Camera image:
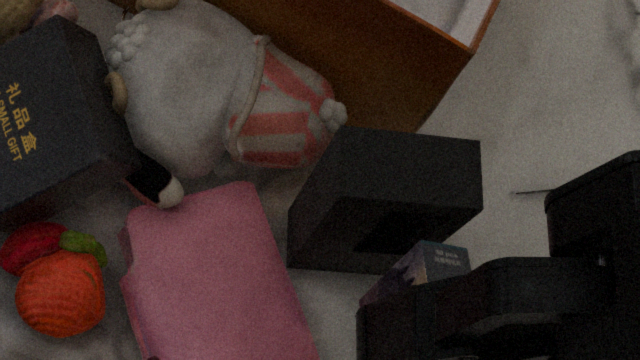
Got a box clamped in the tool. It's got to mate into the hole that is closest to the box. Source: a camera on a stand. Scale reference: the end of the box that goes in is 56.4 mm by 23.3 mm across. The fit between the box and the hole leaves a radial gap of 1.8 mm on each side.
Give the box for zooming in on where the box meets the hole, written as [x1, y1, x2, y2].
[280, 150, 490, 360]
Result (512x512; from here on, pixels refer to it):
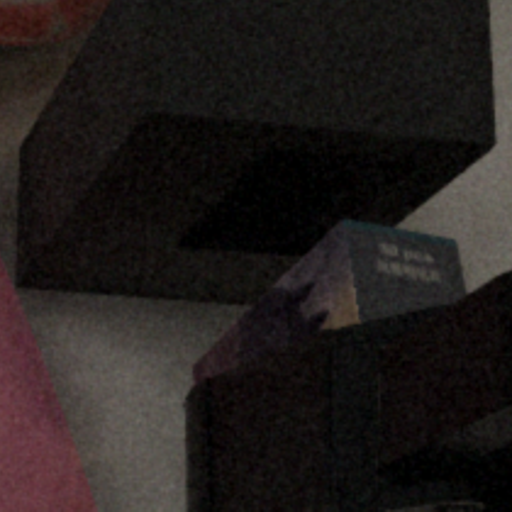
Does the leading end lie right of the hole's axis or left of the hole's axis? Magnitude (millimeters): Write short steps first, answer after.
Leading end at [318, 302], hole at [289, 207]
Gap along the axis ≈ 17.9 mm
Pushed straight in, it lands at [316, 207]
Its miss has a component of 27.2 px right
Scale that way ≈ 5.51 px/mm
Offset = 27.2 / 5.51 = 4.9 mm
So: Right, 4.9 mm
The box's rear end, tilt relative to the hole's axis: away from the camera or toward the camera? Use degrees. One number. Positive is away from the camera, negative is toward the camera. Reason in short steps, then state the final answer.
If it were straight, the box would be seen about 75° from end-on
It's seen about 62° from end-on
Its rear end leans 75 - 62 = 13° toward the camera, so its leading end points away from the camera
So: -13
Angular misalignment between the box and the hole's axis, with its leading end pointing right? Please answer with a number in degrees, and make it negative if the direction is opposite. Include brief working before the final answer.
Leading end at [318, 302]
10 mm back along its center line: [325, 352]
If it were straight, that would be at [319, 357]
The difference has a component of 6.4 px right
At about 5.68 px/mm, that's 6.4 / 5.68 = 1.1 mm
Its rear end leans asin(1.1 / 10) = 6° that way, so its leading end points left
So: -6
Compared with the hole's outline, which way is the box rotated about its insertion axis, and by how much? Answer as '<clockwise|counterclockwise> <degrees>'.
clockwise 13
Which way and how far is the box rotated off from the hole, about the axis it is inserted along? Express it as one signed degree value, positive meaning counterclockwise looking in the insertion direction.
-13°
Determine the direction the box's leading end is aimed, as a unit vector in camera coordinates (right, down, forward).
[-0.07, -0.82, 0.57]
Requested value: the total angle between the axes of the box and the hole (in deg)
15°
